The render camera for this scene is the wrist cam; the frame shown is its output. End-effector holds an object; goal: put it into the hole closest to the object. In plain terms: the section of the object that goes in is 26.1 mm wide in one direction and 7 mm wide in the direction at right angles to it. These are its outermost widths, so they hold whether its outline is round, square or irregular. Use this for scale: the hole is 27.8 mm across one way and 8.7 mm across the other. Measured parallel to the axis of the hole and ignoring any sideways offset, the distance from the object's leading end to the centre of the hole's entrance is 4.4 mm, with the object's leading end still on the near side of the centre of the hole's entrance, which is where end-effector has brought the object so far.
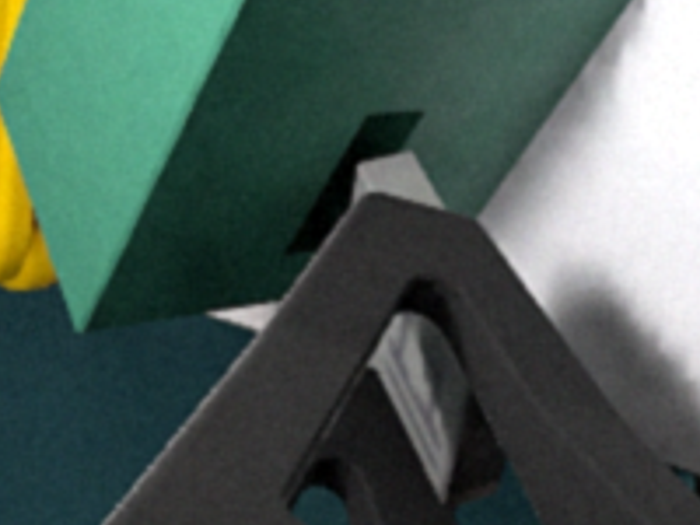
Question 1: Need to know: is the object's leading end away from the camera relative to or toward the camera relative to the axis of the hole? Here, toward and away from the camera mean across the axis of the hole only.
Away
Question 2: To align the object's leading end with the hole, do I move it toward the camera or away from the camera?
Toward
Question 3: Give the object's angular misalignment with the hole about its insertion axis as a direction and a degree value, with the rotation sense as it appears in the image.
anticlockwise 16.2 deg
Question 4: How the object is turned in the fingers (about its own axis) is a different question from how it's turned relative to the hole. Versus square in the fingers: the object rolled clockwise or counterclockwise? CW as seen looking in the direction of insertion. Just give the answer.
Counterclockwise
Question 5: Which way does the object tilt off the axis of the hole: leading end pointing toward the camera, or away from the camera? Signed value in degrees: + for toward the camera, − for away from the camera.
-5.9
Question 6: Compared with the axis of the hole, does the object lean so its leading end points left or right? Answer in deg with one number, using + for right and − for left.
0.3
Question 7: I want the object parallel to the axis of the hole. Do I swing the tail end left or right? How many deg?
Right, 0.3°
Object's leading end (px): [372, 222]
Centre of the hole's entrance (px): [352, 185]
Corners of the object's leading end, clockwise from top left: [356, 161], [410, 148], [386, 276], [336, 290]
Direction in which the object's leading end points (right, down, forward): [-0.37, -0.66, 0.66]
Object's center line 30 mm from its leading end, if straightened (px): [480, 434]
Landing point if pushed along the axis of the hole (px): [358, 194]
